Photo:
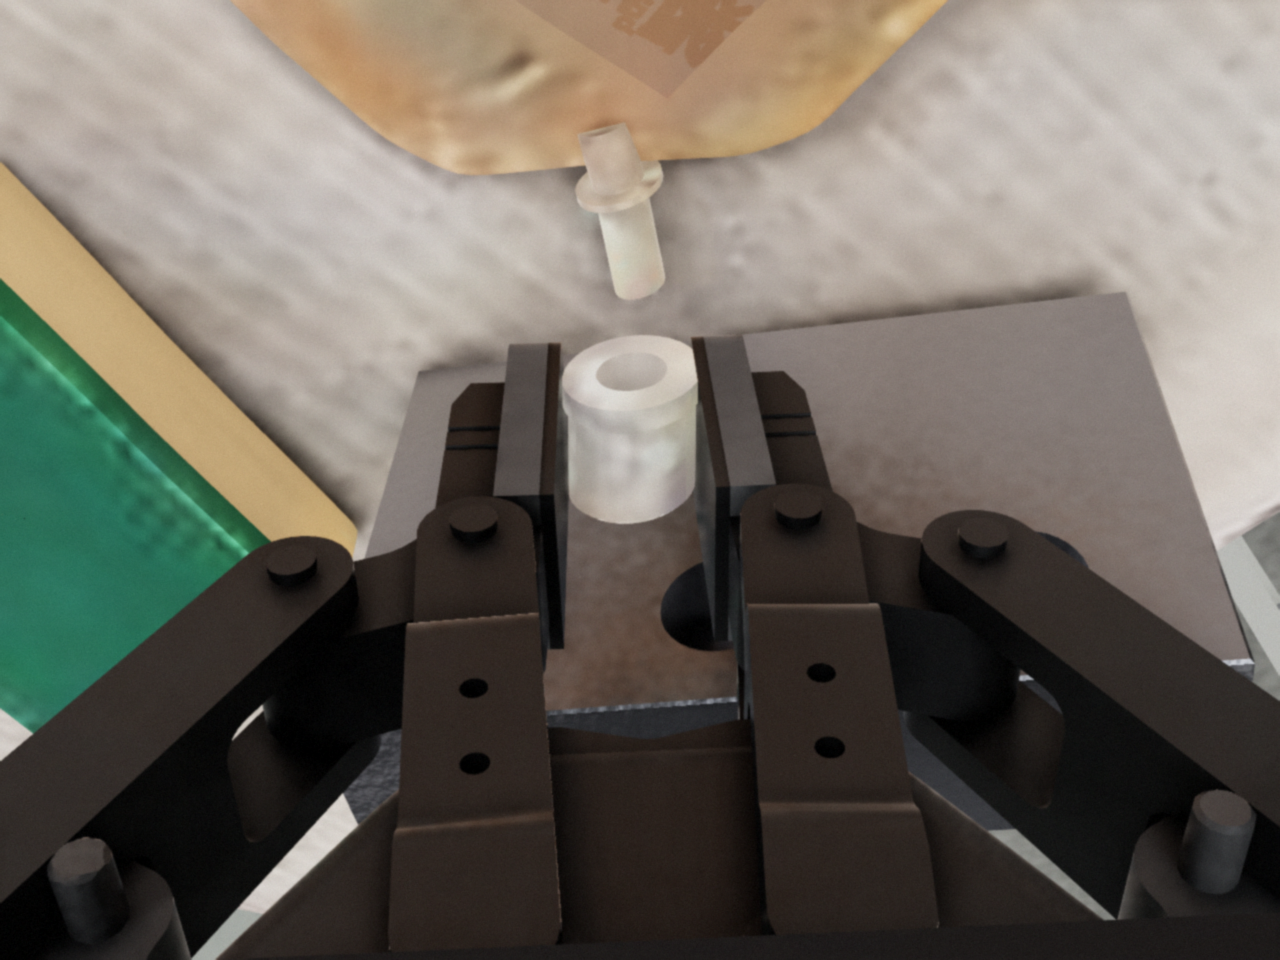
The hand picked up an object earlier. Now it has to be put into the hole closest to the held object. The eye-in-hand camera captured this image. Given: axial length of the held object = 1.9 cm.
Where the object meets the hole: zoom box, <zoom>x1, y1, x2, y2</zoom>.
<zoom>340, 290, 860, 810</zoom>
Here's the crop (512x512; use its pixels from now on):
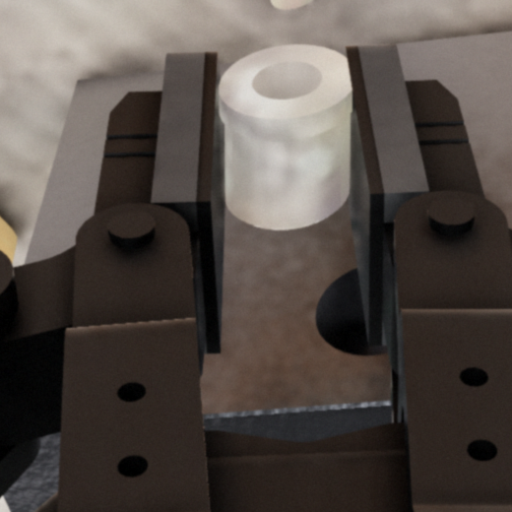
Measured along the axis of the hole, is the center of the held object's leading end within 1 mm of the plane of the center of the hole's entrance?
no
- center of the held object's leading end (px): [284, 200]
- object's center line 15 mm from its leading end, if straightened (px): [263, 111]
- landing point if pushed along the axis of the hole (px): [315, 330]
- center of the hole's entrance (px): [376, 307]
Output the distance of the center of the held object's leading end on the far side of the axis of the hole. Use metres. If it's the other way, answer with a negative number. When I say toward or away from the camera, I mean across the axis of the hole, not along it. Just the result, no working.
-0.0020
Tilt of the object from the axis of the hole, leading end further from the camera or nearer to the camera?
nearer
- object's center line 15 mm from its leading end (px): [285, 102]
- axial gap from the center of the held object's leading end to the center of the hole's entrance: 0.0248 m
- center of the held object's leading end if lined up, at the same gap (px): [350, 176]
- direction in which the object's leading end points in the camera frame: [-0.01, 0.83, 0.55]
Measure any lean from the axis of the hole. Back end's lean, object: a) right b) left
a
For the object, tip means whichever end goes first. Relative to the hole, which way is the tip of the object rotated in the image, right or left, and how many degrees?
Left, 11 degrees
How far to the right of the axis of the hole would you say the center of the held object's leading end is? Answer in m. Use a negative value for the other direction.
-0.0092
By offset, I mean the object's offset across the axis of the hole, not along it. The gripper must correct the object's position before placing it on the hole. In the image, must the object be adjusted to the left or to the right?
To the right
